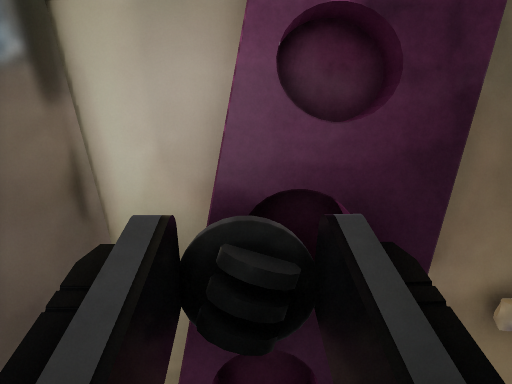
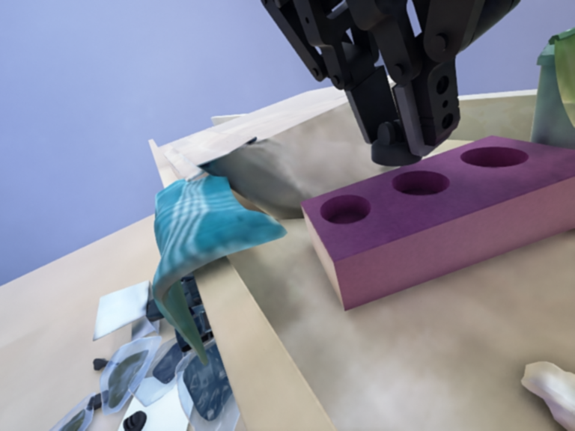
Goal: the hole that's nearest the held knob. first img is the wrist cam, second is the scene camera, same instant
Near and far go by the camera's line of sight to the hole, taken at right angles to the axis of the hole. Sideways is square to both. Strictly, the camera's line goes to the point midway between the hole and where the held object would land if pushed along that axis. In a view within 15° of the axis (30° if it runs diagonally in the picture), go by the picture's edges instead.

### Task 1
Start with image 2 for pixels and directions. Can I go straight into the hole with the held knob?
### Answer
Not yet. Swing the held knob's back end 4° left and 3° towards the camera, pivoting on its leading end. Move the held knob 11.7 mm right and 7.2 mm towards the camera. Then slide it straight in.
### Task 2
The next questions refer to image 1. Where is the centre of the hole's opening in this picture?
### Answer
(299, 241)
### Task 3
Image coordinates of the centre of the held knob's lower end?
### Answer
(247, 272)
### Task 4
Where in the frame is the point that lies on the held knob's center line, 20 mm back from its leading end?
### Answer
(248, 309)
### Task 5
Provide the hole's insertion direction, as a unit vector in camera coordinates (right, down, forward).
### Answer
[-0.02, -0.17, 0.99]
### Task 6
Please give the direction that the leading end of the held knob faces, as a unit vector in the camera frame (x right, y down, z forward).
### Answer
[-0.03, -0.08, 1.00]
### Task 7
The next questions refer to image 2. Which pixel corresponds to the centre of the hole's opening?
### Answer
(418, 182)
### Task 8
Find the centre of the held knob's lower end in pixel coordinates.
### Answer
(395, 158)
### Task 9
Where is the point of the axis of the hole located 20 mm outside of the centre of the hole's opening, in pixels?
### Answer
(419, 147)
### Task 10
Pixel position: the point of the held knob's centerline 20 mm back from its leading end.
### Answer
(397, 122)
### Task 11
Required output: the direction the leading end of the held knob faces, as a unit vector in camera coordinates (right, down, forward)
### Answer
[0.19, 0.84, 0.50]
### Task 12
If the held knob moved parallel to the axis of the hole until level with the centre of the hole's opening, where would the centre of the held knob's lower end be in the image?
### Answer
(396, 177)
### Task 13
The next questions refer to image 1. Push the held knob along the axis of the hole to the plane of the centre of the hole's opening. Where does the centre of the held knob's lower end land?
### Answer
(247, 253)
